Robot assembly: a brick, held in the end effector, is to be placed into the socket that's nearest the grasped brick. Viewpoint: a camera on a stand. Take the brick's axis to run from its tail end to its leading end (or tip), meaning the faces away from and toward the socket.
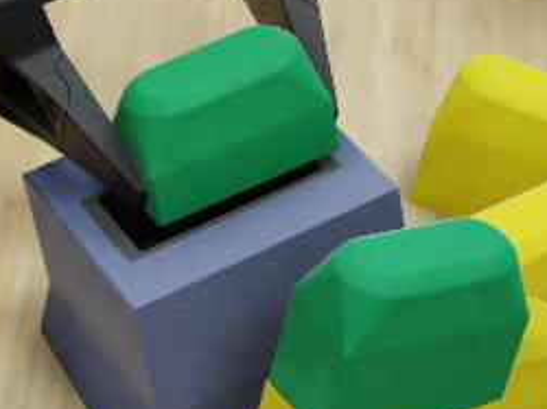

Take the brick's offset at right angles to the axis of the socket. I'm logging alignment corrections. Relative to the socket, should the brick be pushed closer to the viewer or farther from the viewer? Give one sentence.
It should be pushed closer to the viewer.
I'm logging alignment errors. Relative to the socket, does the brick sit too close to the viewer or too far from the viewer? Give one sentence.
It sits too far from the viewer.
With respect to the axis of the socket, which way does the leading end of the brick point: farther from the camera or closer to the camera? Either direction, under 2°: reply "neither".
neither
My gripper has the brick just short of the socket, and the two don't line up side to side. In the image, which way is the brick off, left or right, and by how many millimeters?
Right, 7.3 mm
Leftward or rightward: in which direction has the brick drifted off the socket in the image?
Rightward
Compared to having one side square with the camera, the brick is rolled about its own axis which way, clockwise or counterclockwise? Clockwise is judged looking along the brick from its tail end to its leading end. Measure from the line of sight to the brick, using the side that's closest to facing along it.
Counterclockwise
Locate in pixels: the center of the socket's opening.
[209, 183]
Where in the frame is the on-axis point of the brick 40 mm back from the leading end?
[208, 60]
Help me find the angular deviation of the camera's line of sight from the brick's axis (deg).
53°
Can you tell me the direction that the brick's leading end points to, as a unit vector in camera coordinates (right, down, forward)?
[0.18, 0.80, 0.58]
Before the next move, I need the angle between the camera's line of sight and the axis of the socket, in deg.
52°
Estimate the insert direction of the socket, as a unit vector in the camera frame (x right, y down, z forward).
[0.18, 0.78, 0.60]
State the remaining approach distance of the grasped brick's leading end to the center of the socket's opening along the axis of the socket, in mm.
3.6 mm
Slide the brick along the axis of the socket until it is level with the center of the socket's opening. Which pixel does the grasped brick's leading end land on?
[230, 172]
